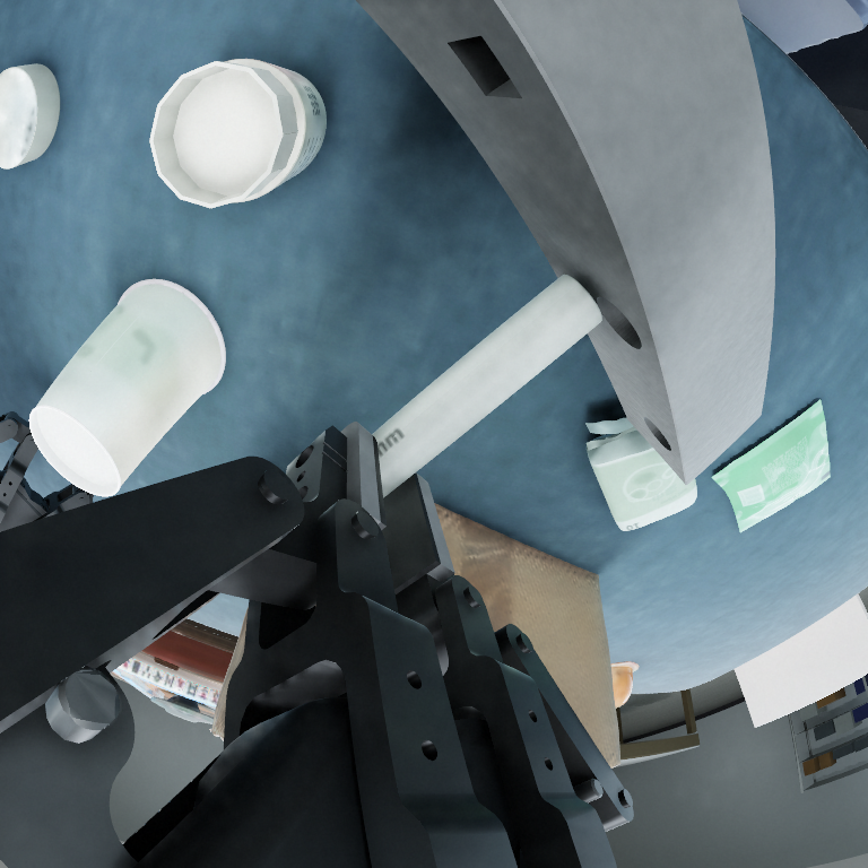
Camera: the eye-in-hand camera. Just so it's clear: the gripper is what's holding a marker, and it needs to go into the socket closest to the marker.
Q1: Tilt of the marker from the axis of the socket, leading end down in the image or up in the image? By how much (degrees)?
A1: down, 1°
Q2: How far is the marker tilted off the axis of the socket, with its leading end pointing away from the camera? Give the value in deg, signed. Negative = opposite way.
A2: 0
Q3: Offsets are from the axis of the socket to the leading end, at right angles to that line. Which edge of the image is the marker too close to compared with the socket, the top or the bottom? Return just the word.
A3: top
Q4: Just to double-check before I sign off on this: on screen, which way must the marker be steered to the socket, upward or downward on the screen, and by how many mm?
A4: Downward, 11 mm
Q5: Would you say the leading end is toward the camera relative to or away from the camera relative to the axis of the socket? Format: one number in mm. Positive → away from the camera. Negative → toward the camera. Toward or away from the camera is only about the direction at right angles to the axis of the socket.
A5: -1
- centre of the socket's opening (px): [618, 323]
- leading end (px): [583, 297]
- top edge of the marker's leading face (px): [563, 274]
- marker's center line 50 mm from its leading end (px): [432, 421]
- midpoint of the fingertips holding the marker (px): [366, 487]
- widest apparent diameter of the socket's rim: 67 px
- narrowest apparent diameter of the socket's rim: 17 px
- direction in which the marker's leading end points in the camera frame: [0.75, -0.62, -0.22]
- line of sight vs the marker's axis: 76°
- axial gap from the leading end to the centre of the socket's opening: 3 mm
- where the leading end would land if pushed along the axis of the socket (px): [591, 290]
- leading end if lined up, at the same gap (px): [610, 330]
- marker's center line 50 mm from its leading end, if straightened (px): [434, 424]
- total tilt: 1°
